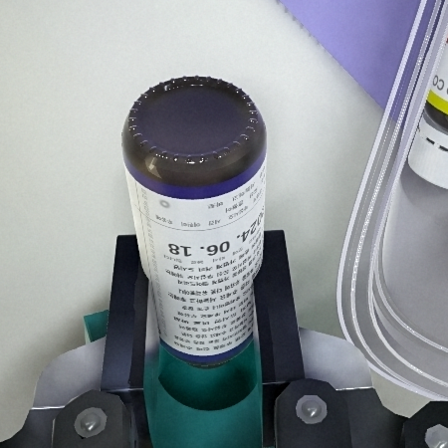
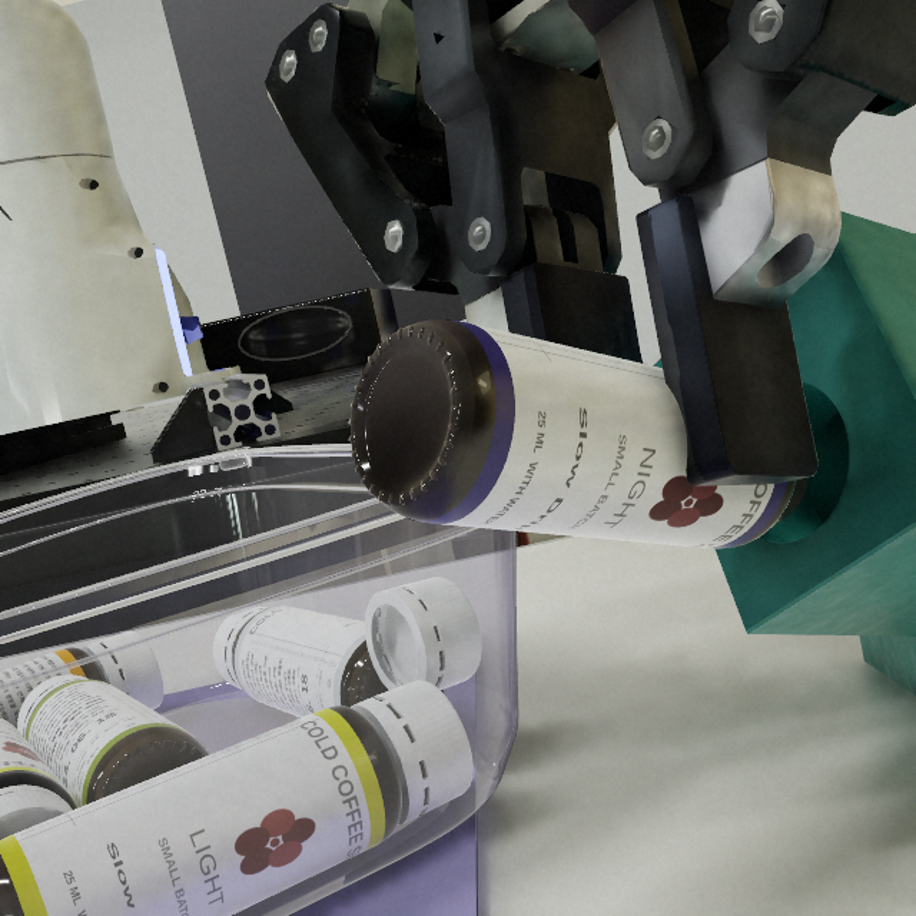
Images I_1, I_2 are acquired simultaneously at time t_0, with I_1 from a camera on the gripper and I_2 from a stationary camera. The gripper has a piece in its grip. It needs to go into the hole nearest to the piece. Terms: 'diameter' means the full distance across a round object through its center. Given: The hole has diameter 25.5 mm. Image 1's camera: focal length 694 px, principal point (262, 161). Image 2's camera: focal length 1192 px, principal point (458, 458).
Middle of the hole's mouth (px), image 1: (208, 358)
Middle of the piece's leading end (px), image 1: (207, 337)
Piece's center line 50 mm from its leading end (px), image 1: (198, 196)
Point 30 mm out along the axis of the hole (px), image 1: (221, 288)
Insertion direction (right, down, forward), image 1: [-0.14, 0.69, 0.71]
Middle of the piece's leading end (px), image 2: (763, 473)
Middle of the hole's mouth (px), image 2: (782, 461)
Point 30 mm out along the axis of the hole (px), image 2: (638, 442)
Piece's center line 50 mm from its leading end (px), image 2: (526, 435)
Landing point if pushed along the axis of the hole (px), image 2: (787, 476)
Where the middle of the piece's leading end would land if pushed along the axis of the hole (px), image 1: (205, 348)

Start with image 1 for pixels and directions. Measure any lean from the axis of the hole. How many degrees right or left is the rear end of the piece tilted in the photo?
7° left.

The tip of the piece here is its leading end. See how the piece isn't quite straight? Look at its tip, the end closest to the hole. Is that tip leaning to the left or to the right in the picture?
Right

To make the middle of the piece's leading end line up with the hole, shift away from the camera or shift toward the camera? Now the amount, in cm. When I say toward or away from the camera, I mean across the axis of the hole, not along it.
Toward, 0.2 cm

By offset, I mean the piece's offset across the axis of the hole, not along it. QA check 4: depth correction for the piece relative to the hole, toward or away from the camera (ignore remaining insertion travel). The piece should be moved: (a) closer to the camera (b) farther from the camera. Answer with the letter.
a

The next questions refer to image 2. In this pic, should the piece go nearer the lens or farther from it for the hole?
Farther

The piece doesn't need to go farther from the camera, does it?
Yes, it does.
